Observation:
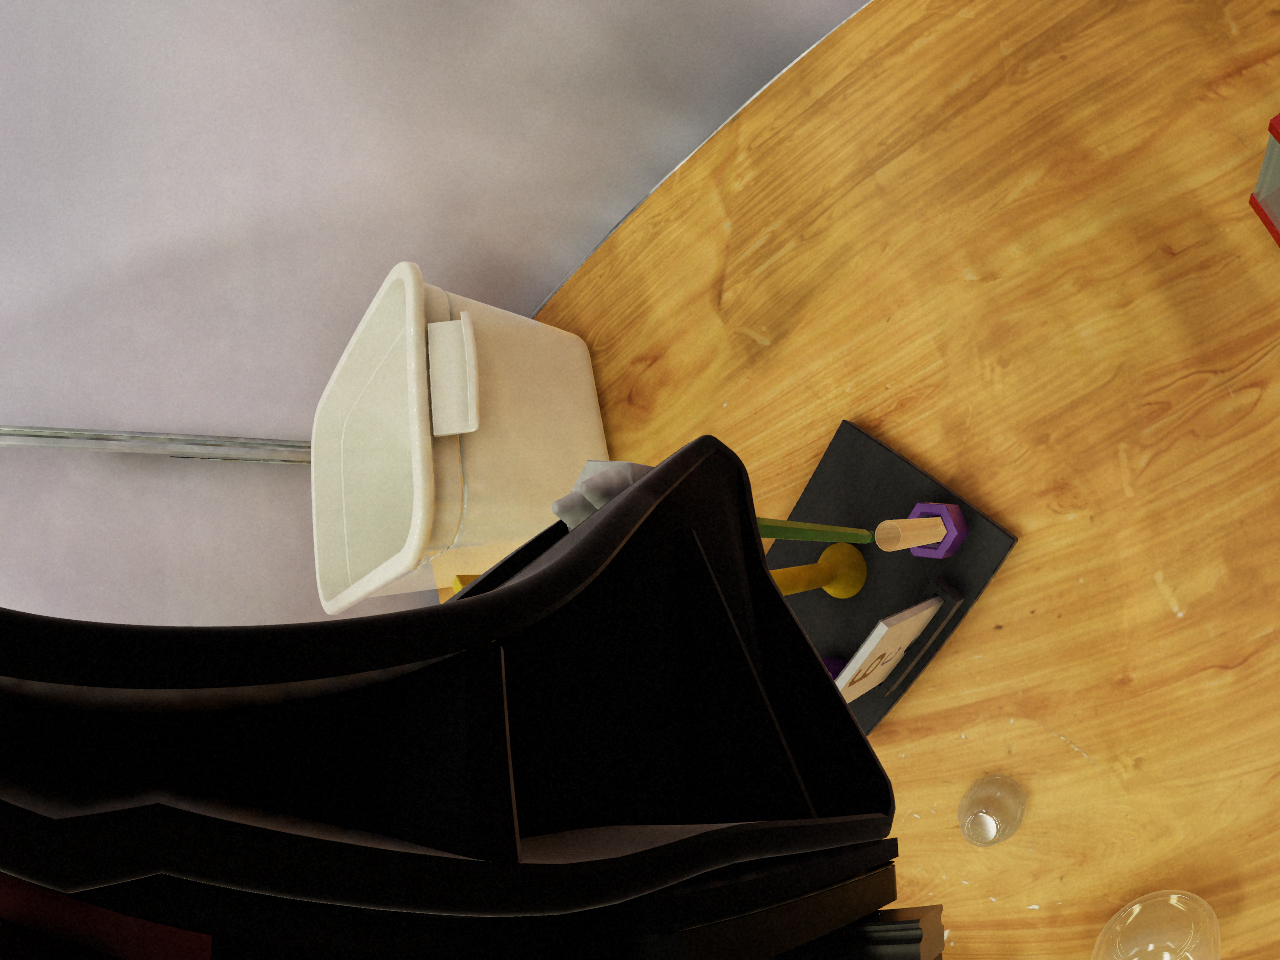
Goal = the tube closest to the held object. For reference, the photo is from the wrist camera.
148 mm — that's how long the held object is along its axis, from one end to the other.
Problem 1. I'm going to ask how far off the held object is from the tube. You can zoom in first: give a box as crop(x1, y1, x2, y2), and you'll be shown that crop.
crop(810, 480, 920, 590)
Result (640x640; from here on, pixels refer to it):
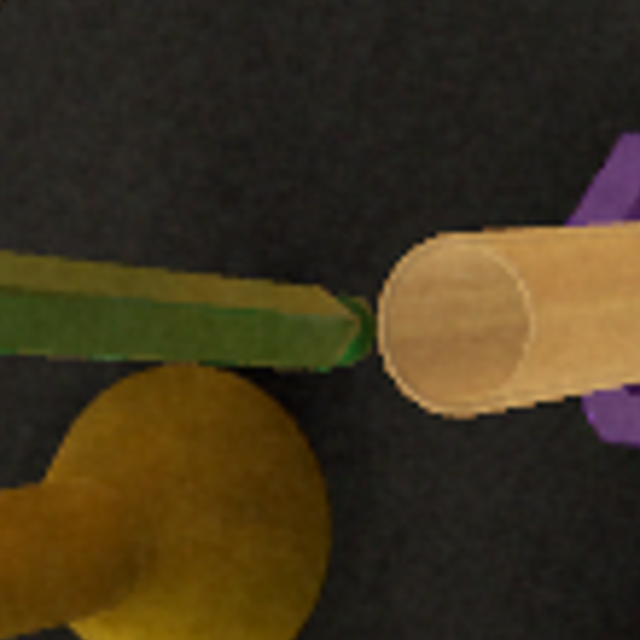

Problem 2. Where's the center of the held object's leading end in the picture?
[353, 331]

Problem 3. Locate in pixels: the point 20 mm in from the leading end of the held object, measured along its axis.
[244, 322]

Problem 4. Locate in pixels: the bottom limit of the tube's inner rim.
[464, 401]

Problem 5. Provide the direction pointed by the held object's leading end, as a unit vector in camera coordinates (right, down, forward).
[0.67, 0.11, 0.73]

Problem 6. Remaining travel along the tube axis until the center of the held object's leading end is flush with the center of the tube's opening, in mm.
14.5 mm

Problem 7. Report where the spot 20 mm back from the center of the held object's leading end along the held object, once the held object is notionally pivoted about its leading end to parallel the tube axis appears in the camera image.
[222, 345]

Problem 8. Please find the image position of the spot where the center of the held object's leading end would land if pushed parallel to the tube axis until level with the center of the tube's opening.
[436, 321]

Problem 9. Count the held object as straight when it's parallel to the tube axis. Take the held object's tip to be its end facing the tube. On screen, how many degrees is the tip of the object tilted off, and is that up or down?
4°, down

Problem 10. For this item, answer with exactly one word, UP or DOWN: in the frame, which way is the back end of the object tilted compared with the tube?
UP

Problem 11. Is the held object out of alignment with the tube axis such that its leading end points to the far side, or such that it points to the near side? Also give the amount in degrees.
5 deg to the far side

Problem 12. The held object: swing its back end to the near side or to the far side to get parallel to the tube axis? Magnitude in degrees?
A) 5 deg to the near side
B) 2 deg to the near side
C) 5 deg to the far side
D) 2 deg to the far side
C

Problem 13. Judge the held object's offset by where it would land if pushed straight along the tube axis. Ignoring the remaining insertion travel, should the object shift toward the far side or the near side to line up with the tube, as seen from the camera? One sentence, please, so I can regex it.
It should shift toward the near side.

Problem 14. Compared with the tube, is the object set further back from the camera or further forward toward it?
Further back

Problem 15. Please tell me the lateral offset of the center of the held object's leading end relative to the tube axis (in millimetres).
1.6
